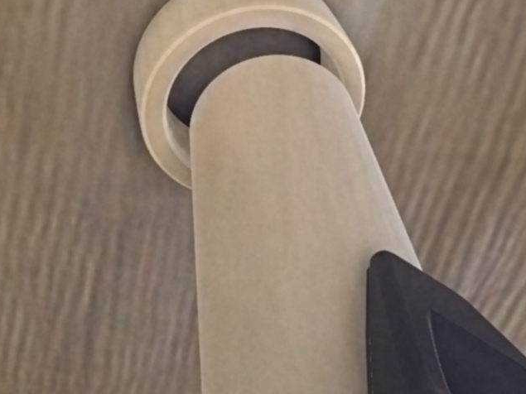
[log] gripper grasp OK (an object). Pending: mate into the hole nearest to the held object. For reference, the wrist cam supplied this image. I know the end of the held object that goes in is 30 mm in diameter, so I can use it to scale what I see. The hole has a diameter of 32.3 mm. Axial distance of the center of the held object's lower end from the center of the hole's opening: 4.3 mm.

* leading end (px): x=273, y=130
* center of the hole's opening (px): x=257, y=110
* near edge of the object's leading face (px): x=246, y=59
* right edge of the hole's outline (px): x=343, y=76
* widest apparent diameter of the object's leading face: 167 px
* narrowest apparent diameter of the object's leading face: 142 px
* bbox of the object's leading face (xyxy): [189, 54, 355, 198]
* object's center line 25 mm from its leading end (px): x=292, y=213
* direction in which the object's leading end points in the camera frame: [-0.14, -0.45, 0.88]
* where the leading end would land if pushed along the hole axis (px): x=268, y=116

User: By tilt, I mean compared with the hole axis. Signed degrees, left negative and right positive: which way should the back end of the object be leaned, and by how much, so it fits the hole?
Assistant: +5°

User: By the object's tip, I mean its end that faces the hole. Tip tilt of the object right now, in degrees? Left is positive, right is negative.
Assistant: -5°

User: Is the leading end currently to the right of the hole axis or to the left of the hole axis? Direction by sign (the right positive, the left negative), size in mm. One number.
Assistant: 1.4

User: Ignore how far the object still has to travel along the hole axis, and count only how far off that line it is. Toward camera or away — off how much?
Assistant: 2.3 mm away from the camera.

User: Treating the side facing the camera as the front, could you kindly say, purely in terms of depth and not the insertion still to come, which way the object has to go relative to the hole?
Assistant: Toward the front
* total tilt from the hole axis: 8 degrees
